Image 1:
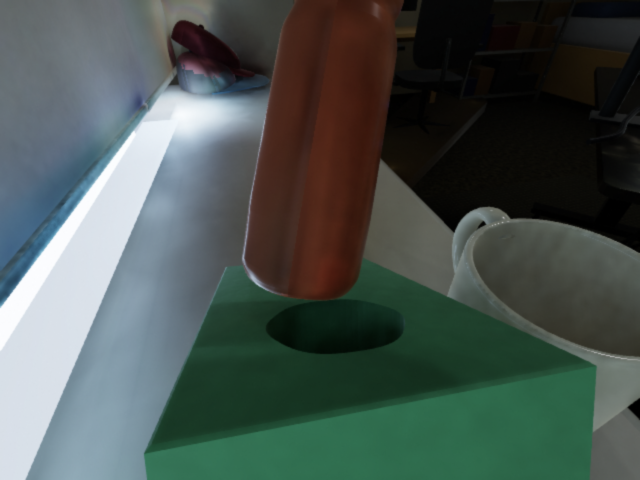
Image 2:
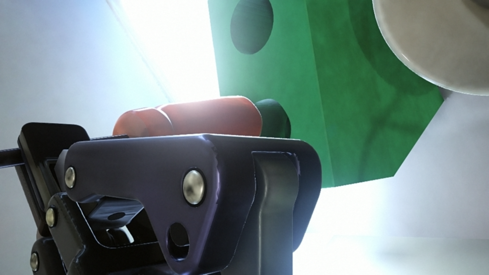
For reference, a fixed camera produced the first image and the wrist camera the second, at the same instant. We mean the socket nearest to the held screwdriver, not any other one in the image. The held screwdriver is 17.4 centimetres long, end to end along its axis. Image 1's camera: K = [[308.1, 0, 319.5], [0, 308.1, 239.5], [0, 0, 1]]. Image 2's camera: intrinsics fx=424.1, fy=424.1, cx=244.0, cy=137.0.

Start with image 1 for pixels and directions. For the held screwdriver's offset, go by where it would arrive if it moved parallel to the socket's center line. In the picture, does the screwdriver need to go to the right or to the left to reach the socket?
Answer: It needs to go to the right.
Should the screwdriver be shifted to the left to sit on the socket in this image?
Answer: No
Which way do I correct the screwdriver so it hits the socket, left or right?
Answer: right
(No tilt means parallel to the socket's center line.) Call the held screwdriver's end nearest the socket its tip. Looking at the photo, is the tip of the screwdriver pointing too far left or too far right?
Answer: It's pointing too far left.
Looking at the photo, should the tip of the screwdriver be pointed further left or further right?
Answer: It should be pointed further right.
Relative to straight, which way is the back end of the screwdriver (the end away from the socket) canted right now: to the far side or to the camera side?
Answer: Camera side
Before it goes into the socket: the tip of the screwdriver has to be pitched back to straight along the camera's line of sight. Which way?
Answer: Toward the lens
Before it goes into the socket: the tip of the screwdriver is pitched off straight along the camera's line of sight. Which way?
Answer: Away from the lens
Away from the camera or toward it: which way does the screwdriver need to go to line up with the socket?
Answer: toward
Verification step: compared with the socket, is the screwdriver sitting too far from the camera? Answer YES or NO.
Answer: YES
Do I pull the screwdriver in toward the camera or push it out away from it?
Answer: Pull it in toward the camera, 4.4 mm.
